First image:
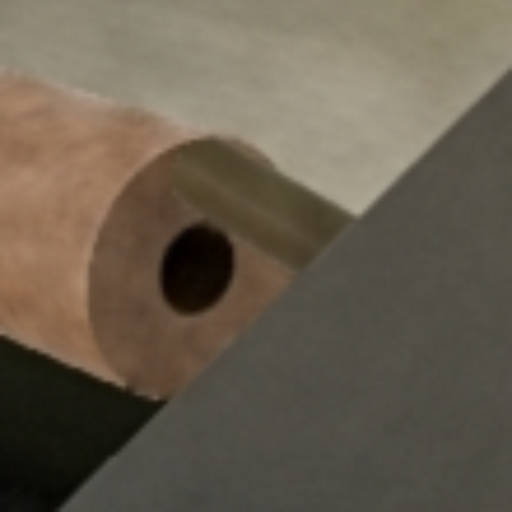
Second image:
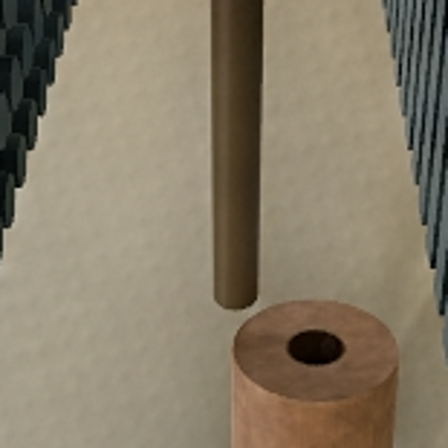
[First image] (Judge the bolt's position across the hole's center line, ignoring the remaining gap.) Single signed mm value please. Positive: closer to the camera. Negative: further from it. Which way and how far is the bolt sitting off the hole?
6.4

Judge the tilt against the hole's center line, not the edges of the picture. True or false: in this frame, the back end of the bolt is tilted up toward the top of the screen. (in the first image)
False

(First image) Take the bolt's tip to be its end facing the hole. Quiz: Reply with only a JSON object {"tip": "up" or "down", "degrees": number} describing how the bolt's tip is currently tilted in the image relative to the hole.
{"tip": "up", "degrees": 7.8}

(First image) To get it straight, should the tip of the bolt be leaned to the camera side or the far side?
Lean it 3.7° to the camera side.

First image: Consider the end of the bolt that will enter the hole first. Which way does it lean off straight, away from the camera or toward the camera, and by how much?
Away from the camera, 3.7°

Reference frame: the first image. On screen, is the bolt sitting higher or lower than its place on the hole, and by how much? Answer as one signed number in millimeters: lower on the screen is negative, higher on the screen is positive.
+5.9 mm

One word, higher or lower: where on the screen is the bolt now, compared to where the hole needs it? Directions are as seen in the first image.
higher

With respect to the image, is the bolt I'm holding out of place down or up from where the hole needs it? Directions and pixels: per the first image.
up
